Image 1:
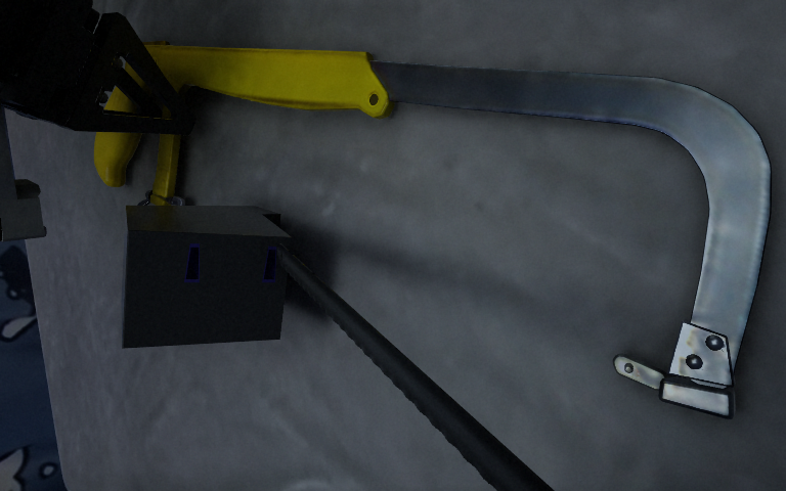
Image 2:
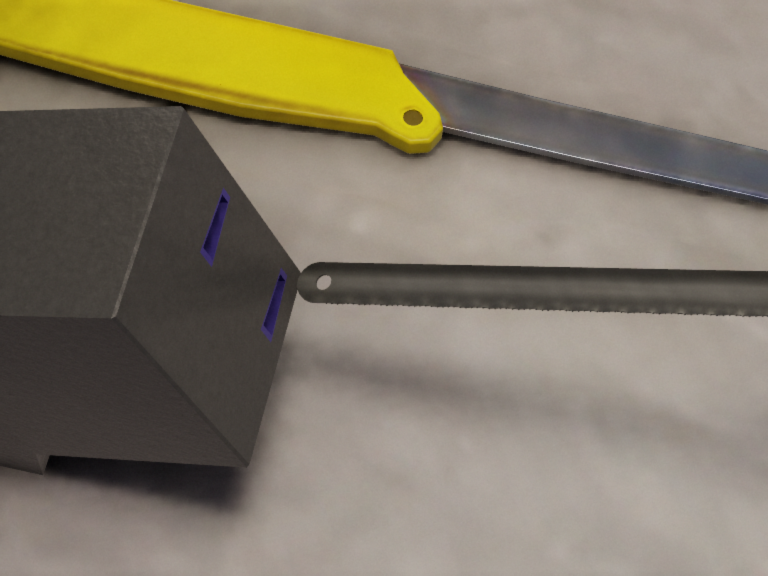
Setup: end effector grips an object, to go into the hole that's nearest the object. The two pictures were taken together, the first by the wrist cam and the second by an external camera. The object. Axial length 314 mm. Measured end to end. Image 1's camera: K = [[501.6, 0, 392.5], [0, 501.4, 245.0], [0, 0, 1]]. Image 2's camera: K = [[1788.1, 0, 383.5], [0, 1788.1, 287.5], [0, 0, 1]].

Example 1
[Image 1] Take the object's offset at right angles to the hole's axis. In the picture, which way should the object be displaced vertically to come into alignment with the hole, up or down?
Down
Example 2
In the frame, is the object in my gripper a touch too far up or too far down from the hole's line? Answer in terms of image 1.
up
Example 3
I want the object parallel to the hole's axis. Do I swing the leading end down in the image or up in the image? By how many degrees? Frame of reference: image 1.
Down, 1°
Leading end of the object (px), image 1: (278, 251)
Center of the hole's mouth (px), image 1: (271, 264)
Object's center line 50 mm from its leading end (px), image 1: (313, 286)
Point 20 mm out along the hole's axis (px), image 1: (283, 277)
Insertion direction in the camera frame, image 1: [-0.47, -0.24, 0.85]
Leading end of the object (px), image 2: (298, 281)
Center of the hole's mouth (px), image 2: (275, 304)
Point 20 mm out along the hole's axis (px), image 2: (353, 306)
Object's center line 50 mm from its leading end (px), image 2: (496, 286)
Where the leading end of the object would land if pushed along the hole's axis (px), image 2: (285, 281)
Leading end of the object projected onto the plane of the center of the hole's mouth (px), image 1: (276, 249)
